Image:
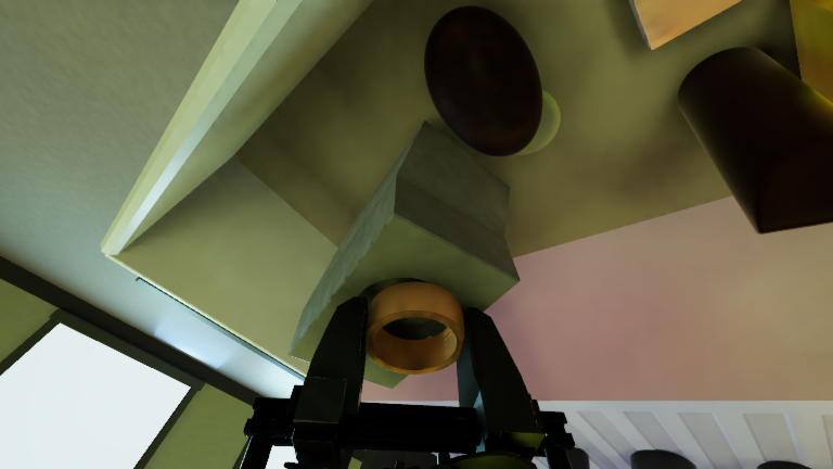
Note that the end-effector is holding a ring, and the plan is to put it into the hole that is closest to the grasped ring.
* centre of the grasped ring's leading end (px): (414, 315)
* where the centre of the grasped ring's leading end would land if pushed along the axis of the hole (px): (414, 312)
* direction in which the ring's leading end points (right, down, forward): [-0.01, -0.58, 0.82]
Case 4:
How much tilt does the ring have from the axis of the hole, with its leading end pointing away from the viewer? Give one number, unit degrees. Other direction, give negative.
2
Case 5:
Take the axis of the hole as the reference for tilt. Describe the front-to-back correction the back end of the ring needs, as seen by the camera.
Leaning away from the camera
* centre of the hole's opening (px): (402, 312)
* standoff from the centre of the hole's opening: 2 mm
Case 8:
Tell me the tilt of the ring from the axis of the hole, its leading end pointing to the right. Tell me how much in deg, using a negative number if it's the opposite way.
0
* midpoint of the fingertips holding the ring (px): (415, 318)
